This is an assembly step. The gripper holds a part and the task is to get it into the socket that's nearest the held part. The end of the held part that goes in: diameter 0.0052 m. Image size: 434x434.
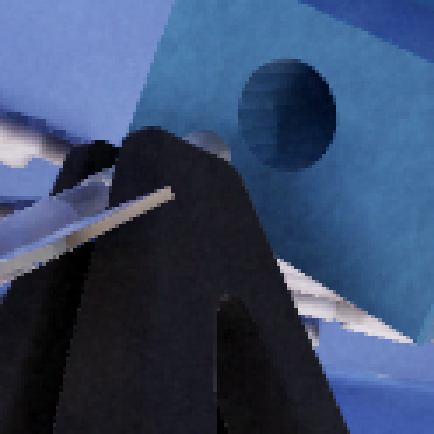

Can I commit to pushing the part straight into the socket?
No. Swing the part's tail end 8° up in the image and 3° away from the camera, pivoting on its leading end. Move the part 2.8 mm up in the image and 7.6 mm toward the camera. Then push it straight in.
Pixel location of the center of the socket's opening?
[286, 114]
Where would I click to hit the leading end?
[208, 154]
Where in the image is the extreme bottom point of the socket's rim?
[294, 171]
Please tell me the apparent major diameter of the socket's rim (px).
113 px
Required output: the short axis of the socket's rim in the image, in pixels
98 px
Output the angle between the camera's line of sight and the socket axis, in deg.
28°
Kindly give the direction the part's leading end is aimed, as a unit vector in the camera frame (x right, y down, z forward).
[0.53, -0.07, 0.85]
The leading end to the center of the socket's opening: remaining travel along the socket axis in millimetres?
3.3 mm
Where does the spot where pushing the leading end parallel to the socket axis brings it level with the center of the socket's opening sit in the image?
[225, 151]
